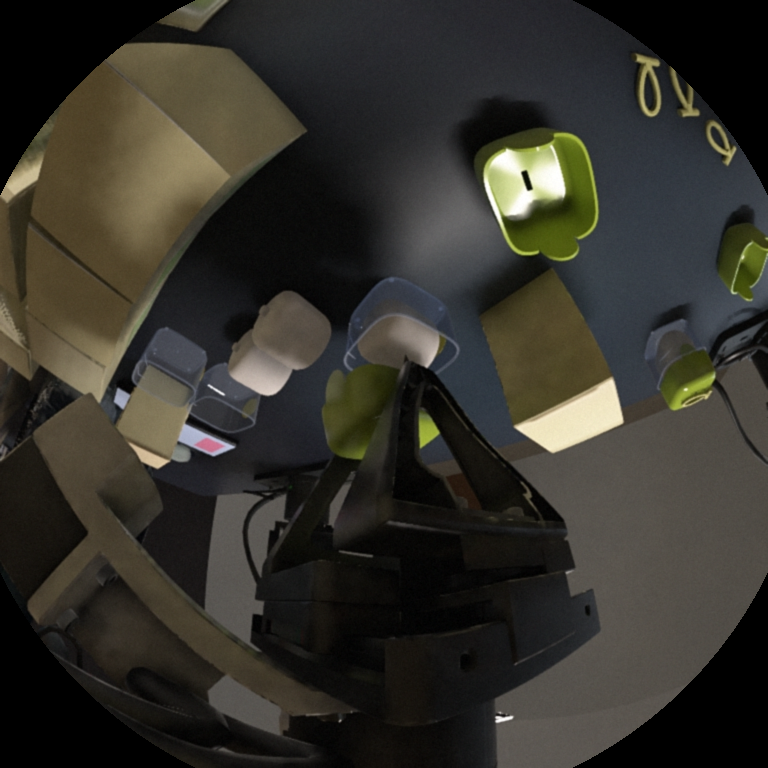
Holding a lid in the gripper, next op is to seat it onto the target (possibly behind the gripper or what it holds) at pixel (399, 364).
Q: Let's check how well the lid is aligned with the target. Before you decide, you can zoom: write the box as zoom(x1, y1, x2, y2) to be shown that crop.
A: zoom(300, 260, 480, 440)
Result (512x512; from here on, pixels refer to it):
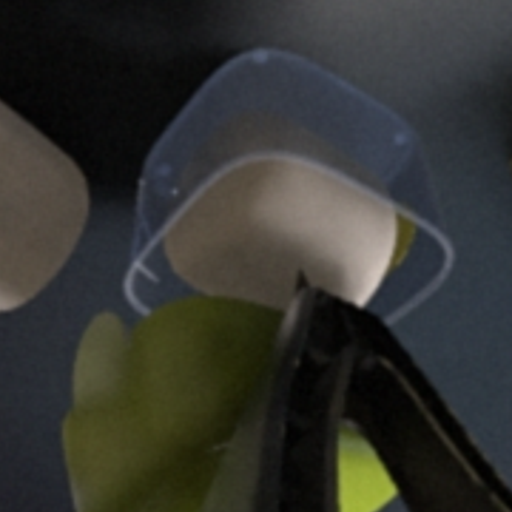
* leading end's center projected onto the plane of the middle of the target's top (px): (216, 318)
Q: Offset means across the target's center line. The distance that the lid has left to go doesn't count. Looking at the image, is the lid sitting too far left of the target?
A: Yes
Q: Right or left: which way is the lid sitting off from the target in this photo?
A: left
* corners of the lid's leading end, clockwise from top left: (104, 303), (335, 367), (305, 395), (78, 339)
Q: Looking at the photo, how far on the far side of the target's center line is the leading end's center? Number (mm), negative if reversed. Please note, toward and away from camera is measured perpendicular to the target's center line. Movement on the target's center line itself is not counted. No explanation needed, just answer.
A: 6
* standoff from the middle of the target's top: 7 mm
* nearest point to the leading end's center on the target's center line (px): (283, 333)
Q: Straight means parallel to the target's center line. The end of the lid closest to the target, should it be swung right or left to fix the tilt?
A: It should be swung right.
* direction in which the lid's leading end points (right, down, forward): [-0.20, -0.77, 0.60]
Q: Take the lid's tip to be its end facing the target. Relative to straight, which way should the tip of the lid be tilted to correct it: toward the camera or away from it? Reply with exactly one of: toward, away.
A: toward
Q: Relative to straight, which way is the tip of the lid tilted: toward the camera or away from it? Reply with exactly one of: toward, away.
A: away
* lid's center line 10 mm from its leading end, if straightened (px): (214, 407)
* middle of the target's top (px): (282, 297)
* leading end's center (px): (215, 354)
